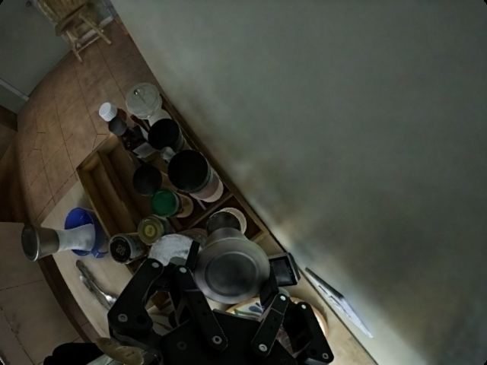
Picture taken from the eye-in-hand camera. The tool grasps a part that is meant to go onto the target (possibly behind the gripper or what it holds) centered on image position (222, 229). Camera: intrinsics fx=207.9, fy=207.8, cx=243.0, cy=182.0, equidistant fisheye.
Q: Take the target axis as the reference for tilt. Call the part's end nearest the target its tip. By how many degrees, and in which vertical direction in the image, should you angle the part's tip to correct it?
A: 13° down
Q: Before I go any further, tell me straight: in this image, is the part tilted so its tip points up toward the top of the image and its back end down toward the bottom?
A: Yes
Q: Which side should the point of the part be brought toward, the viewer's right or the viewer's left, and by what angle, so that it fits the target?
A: The viewer's right, 8°
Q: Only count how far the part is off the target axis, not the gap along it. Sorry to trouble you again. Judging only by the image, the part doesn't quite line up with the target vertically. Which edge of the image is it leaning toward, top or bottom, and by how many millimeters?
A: Bottom, 18.4 mm
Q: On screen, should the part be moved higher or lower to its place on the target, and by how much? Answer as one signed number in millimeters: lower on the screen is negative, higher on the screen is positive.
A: +18.4 mm
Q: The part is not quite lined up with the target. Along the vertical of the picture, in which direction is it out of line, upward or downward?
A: Downward
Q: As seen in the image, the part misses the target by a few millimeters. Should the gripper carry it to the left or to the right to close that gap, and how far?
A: To the left, 7.6 mm
